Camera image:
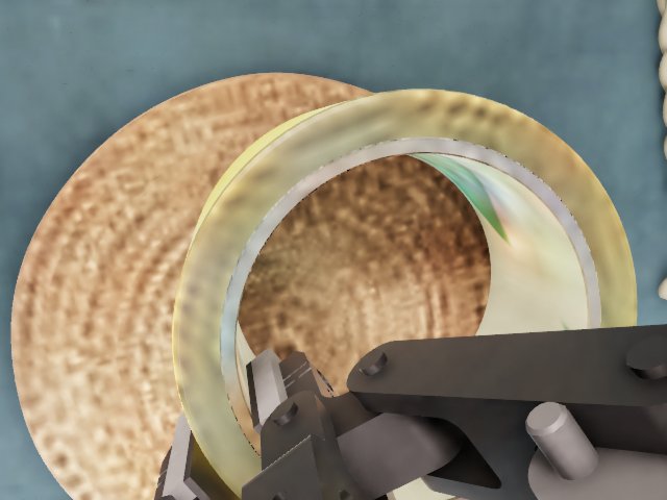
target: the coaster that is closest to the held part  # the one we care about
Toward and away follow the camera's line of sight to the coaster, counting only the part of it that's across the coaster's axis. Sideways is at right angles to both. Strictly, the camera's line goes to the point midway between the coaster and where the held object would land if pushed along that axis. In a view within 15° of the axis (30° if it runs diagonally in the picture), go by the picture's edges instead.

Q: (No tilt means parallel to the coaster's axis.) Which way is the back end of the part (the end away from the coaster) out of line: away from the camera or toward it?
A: Away from the camera
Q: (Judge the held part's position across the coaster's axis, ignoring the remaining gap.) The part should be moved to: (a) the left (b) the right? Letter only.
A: a
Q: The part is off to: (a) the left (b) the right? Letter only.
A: b
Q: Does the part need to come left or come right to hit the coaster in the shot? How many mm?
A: Left, 26.6 mm
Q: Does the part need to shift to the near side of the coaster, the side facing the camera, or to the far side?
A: far
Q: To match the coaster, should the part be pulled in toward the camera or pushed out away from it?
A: Pushed out
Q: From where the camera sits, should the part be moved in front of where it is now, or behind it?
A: behind
